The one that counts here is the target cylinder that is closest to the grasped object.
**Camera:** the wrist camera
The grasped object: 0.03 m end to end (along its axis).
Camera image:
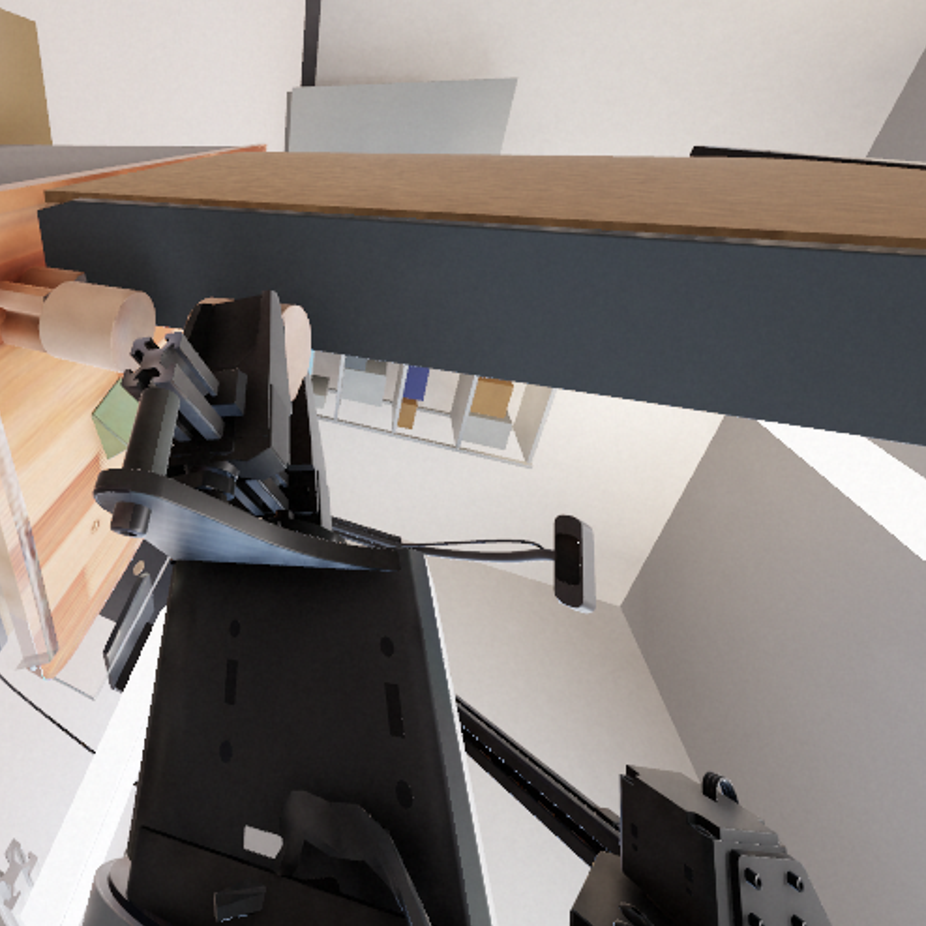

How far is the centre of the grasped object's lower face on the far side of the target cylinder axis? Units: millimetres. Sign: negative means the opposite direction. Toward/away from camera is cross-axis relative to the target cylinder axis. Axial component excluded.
0.2
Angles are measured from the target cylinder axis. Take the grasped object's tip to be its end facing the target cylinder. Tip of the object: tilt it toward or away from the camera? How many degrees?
Toward, 15°
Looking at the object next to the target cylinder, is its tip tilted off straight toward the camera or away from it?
Its tip is tilted off away from the camera.
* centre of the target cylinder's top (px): (135, 332)
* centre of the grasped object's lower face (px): (208, 340)
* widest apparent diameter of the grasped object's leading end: 87 px
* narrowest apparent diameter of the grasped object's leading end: 50 px
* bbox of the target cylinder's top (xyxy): [110, 291, 155, 373]
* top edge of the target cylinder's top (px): (143, 291)
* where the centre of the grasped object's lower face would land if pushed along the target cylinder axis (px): (136, 327)
